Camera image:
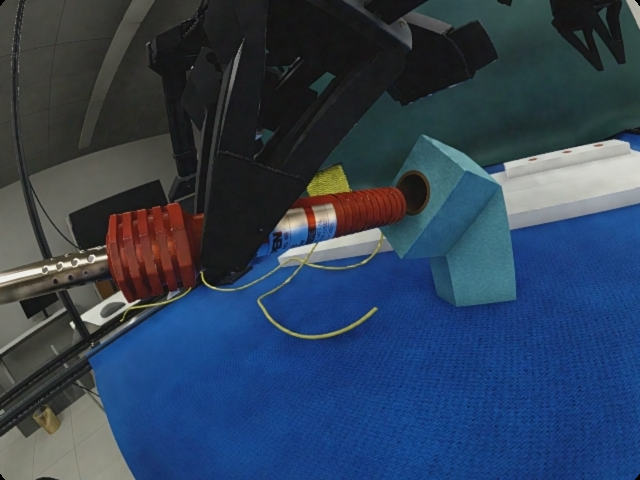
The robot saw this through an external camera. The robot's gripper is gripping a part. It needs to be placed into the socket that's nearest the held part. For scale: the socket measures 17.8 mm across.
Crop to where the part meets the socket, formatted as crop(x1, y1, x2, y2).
crop(280, 90, 480, 290)
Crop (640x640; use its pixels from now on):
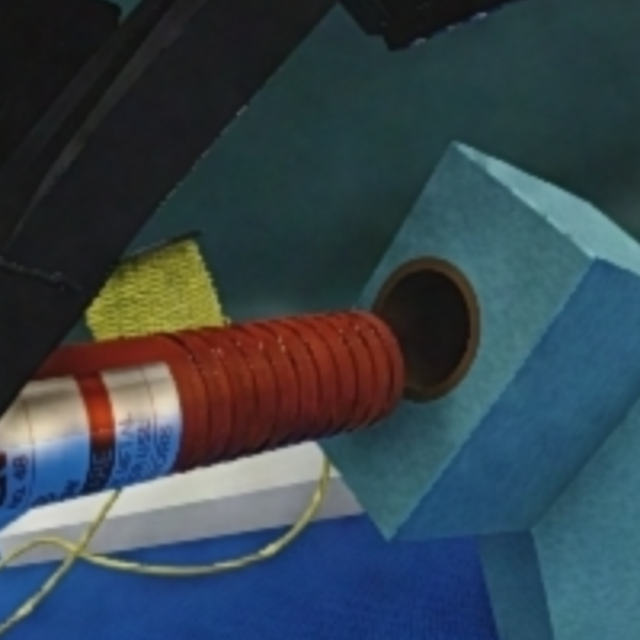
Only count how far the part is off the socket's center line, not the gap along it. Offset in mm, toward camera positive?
-3.1 mm
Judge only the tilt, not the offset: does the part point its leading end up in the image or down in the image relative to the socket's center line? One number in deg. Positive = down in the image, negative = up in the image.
-11
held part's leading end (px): (363, 368)
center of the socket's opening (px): (421, 329)
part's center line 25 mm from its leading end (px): (230, 391)
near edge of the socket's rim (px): (469, 335)
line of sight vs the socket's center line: 39°
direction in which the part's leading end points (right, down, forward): [0.83, -0.20, 0.52]
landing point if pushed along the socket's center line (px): (400, 372)
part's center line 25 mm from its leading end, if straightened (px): (227, 354)
